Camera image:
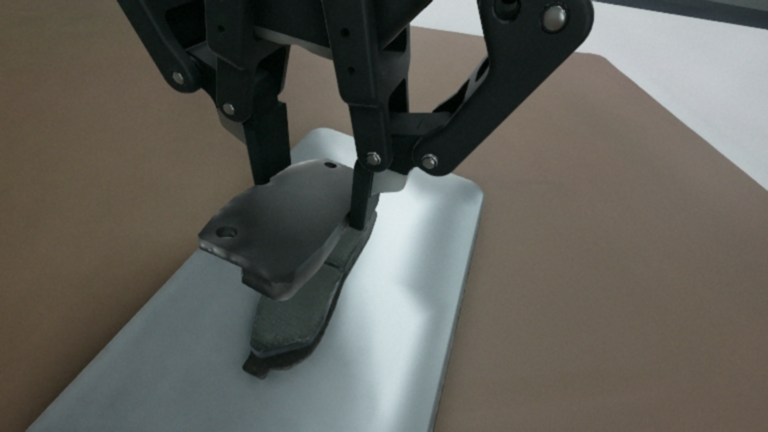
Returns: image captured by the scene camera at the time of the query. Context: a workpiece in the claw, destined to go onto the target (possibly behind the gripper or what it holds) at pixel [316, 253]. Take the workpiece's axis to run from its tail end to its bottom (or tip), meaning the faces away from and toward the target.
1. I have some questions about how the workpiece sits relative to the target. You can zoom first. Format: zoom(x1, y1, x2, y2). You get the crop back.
zoom(110, 52, 490, 432)
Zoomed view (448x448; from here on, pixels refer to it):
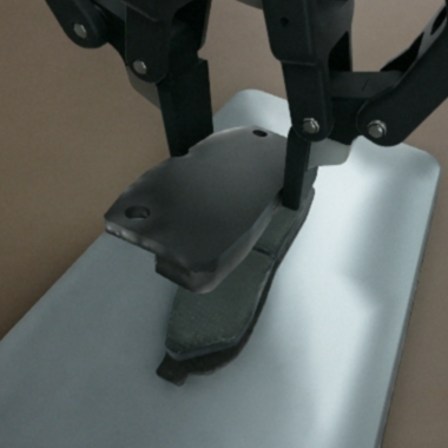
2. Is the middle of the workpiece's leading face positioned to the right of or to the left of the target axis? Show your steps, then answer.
Bottom at (245, 209), target at (243, 237)
Gap along the axis ≈ 25.9 mm
Pushed straight on, it lands at (244, 247)
Its miss has a component of 1.9 px to the right
Scale that way ≈ 2.41 px/mm
Offset = 1.9 / 2.41 = 0.8 mm
Answer: Right
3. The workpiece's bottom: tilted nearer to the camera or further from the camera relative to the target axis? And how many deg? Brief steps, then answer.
If it were straight, the workpiece would be seen about 38° from end-on
It's seen about 54° from end-on
Its tail end leans 54 - 38 = 16° further from the camera, so its bottom points nearer to the camera
Answer: Nearer, 16°
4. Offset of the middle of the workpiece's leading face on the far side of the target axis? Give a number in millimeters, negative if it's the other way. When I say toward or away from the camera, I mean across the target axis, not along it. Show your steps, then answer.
Bottom at (245, 209), target at (243, 237)
Gap along the axis ≈ 25.9 mm
Pushed straight on, it lands at (244, 247)
Its miss has a component of 9.3 px nearer to the camera
Scale that way ≈ 2.0 px/mm
Offset = 9.3 / 2.0 = 4.6 mm
Answer: -4.6
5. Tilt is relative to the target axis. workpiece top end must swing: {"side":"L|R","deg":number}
{"side":"L","deg":7}
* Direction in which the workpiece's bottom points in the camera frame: [-0.25, 0.82, 0.51]
